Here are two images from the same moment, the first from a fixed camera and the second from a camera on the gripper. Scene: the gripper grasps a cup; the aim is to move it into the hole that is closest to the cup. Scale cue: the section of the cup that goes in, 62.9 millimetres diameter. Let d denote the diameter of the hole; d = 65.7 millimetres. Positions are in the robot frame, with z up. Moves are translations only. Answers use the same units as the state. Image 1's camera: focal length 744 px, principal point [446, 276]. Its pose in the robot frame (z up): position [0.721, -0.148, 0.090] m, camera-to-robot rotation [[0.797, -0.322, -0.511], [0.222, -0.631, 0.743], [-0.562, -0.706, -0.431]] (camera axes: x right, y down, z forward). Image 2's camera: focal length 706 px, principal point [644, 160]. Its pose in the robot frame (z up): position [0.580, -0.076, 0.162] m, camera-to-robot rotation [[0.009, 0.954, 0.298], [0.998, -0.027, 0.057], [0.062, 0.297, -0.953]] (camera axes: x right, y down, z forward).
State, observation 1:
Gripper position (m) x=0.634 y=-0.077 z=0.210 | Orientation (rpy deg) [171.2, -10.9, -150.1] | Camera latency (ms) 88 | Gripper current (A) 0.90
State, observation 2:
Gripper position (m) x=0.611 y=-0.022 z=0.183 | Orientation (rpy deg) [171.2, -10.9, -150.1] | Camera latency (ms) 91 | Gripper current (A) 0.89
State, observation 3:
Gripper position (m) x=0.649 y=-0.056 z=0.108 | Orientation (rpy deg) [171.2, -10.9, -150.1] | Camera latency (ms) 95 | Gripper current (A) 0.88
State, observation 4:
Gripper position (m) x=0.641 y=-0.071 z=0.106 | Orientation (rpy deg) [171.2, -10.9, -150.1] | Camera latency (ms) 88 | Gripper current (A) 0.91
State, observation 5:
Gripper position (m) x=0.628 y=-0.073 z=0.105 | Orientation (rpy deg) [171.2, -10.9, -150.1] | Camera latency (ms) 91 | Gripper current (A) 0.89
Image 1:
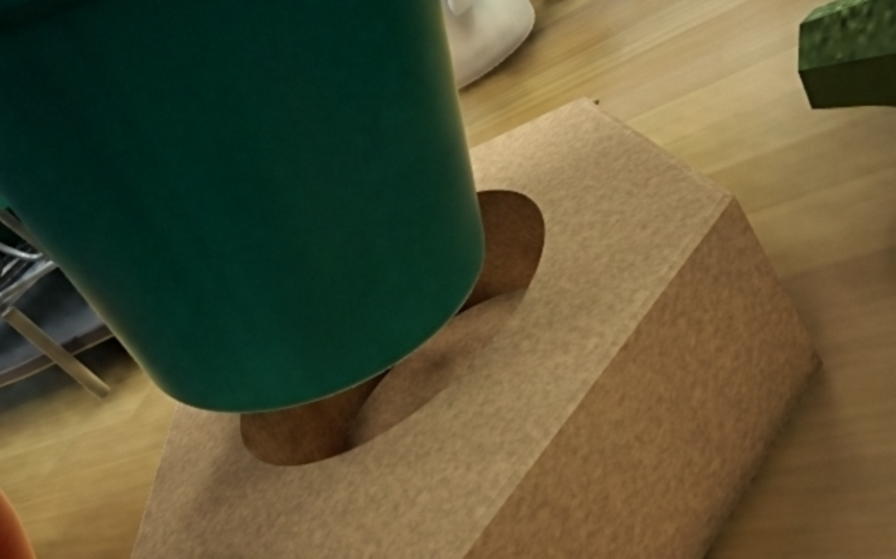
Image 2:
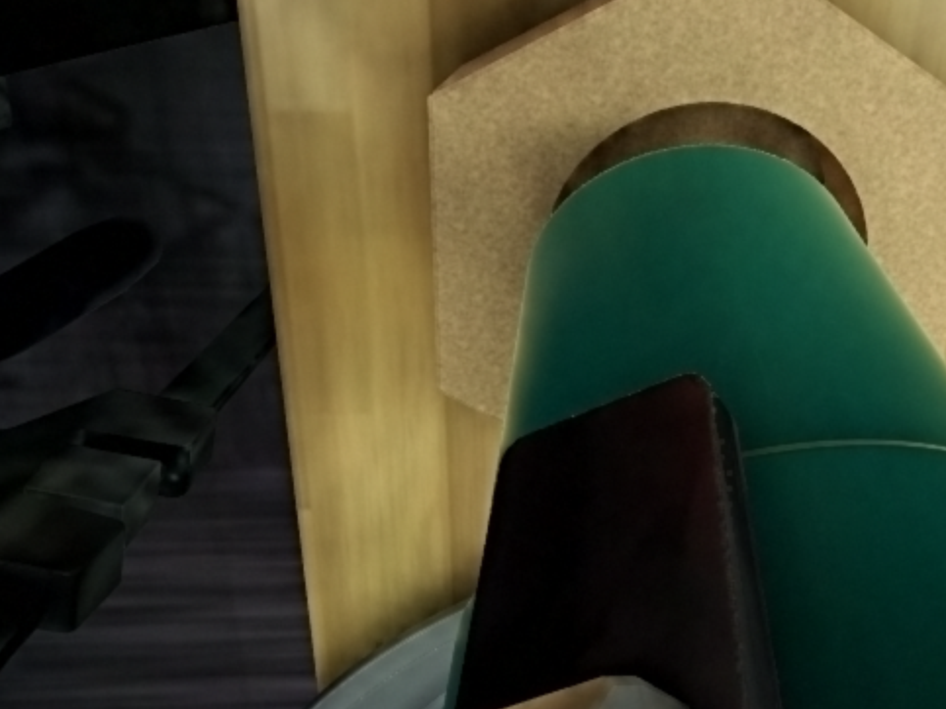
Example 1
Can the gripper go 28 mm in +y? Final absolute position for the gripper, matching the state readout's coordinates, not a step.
x=0.628 y=-0.045 z=0.105

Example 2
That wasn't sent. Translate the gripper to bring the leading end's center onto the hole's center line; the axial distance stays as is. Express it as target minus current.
x=0.004 y=0.005 z=0.000

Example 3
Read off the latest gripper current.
0.89 A
